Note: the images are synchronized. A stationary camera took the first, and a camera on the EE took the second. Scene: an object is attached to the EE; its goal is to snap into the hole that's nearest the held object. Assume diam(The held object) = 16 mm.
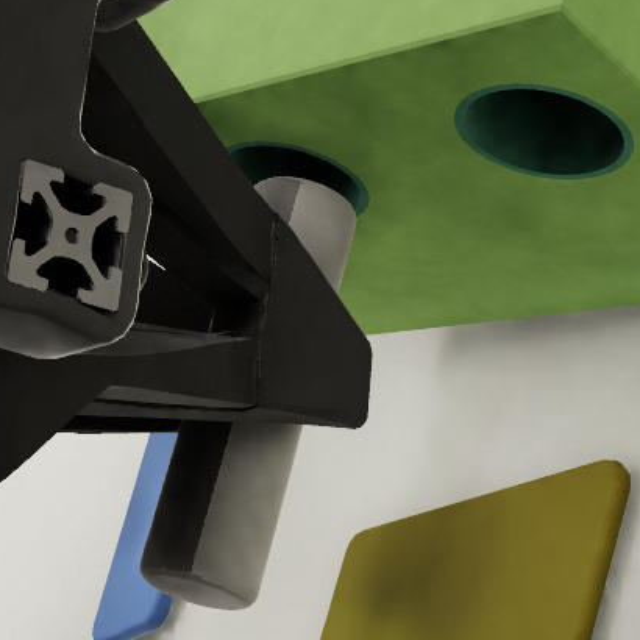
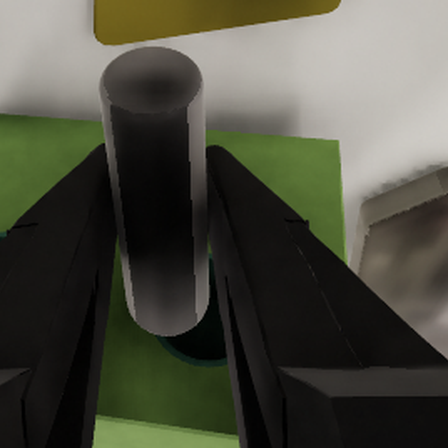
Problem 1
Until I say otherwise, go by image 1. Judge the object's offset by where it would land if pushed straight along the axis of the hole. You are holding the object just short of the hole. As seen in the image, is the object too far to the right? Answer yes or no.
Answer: Yes
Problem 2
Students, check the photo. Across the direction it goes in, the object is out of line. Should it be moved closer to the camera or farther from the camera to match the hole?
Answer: Farther
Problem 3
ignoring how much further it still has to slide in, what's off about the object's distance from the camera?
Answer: it's too close
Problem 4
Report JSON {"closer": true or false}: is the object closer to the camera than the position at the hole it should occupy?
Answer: {"closer": true}
